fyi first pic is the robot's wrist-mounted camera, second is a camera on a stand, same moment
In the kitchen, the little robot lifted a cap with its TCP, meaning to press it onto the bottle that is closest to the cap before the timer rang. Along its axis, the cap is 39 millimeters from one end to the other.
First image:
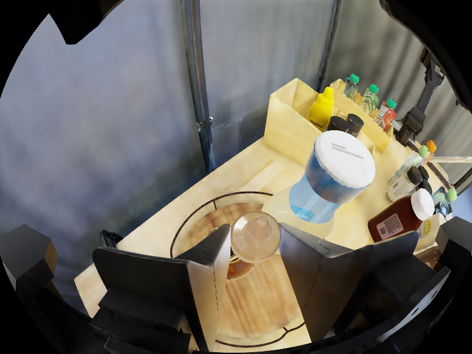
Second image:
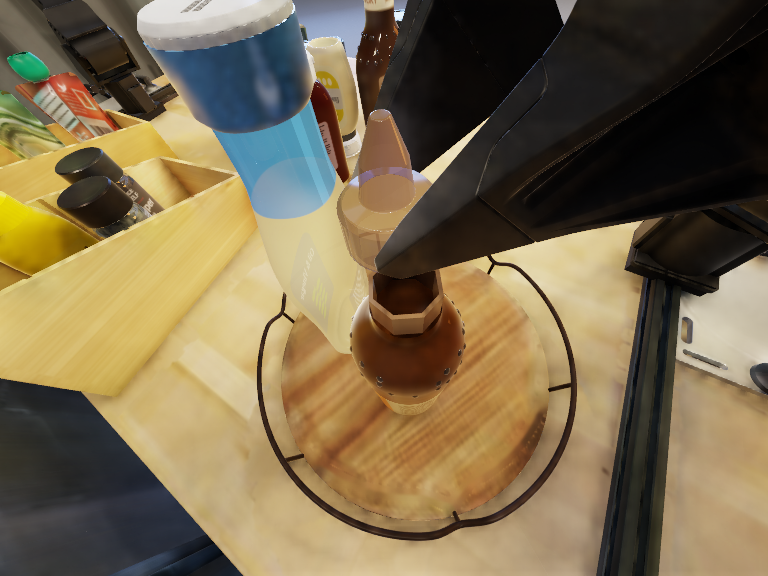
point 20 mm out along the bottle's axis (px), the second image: (403, 244)
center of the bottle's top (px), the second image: (404, 284)
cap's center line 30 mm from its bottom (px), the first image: (259, 226)
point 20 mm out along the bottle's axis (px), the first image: (225, 233)
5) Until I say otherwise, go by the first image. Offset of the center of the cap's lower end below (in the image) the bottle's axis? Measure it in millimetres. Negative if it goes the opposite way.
0.6
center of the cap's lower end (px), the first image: (253, 240)
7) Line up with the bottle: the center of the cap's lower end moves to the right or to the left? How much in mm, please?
left, 17.3 mm
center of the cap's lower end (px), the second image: (390, 237)
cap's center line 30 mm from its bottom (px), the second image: (383, 153)
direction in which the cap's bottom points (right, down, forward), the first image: [-0.01, 0.56, 0.83]
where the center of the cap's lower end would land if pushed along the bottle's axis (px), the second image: (391, 244)
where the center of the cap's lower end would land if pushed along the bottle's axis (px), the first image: (252, 241)
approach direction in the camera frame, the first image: [0.00, 0.56, 0.83]
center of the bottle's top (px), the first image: (227, 241)
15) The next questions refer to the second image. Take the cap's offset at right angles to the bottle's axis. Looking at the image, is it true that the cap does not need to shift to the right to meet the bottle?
No
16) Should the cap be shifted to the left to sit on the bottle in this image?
No
